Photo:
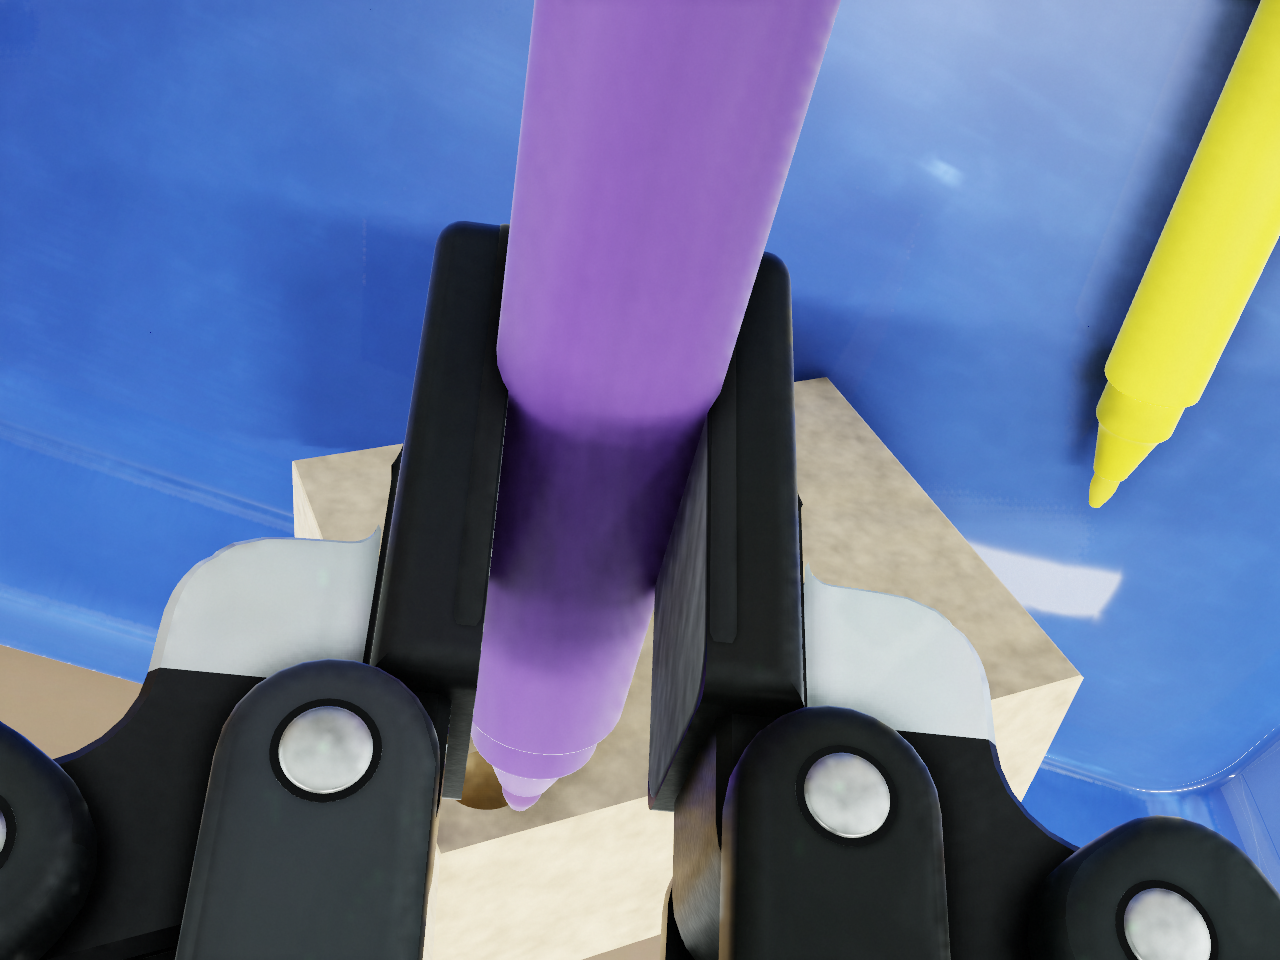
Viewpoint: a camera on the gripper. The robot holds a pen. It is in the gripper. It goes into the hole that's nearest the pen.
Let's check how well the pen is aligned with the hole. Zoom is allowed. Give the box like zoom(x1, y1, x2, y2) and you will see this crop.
zoom(240, 490, 710, 960)
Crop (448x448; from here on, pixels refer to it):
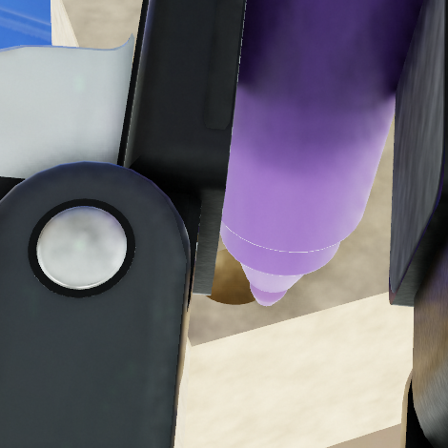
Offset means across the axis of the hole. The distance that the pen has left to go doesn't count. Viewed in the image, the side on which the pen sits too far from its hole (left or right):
Right
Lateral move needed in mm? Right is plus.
-4.1 mm
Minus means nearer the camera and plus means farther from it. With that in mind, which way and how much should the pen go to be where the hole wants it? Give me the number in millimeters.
+6.5 mm
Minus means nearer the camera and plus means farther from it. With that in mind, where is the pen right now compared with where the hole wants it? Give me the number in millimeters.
-6.5 mm
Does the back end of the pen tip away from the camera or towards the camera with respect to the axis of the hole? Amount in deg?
towards, 12 degrees
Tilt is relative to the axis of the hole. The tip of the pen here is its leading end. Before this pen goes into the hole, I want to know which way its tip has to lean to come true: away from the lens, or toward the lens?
Toward the lens
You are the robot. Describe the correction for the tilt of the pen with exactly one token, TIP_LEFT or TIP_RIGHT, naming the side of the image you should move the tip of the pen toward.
TIP_RIGHT
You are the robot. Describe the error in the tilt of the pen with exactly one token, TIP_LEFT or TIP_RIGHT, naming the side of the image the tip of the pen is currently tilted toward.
TIP_LEFT
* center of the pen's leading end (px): [265, 300]
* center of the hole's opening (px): [233, 276]
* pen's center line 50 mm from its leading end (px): [315, 57]
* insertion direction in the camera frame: [-0.13, 0.76, 0.63]
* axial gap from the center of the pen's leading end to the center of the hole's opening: 4.6 mm
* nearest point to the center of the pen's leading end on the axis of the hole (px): [235, 253]
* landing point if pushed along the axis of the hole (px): [262, 324]
